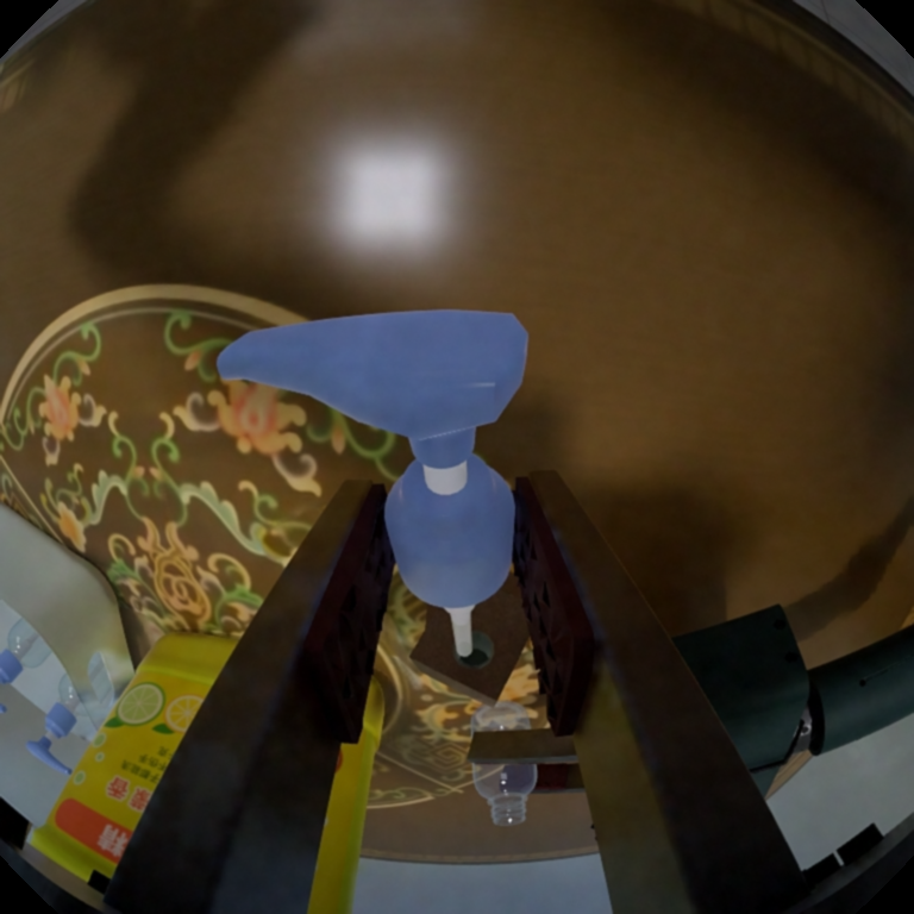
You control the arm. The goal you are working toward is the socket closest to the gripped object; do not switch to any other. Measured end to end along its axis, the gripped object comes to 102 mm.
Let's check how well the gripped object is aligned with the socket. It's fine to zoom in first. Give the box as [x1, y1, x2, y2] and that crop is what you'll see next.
[410, 590, 530, 710]
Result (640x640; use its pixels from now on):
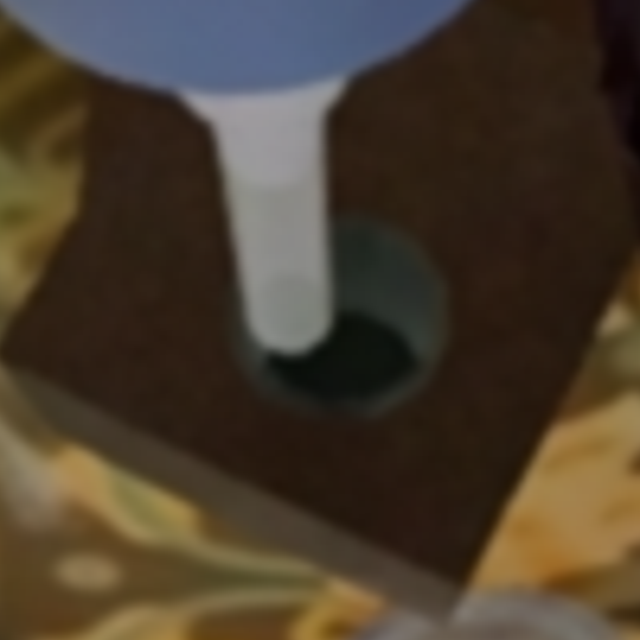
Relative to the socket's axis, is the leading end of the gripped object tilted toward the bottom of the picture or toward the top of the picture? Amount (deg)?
Down, 5 deg
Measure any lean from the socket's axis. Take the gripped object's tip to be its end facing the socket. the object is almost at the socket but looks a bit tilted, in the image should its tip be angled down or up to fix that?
its tip should be angled up.
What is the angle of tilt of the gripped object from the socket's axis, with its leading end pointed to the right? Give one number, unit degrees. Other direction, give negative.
0
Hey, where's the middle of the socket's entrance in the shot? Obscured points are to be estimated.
[338, 315]
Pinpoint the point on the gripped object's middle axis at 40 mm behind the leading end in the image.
[258, 28]
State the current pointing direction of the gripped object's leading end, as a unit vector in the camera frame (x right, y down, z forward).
[0.05, 0.68, 0.73]
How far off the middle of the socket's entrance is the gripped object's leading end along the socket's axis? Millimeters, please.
Unclear from nearly end-on: roughly 0 to 7 mm. A side view would settle it.
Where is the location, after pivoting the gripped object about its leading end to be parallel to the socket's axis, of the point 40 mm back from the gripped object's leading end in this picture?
[260, 104]
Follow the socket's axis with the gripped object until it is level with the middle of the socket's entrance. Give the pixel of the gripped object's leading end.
[290, 315]
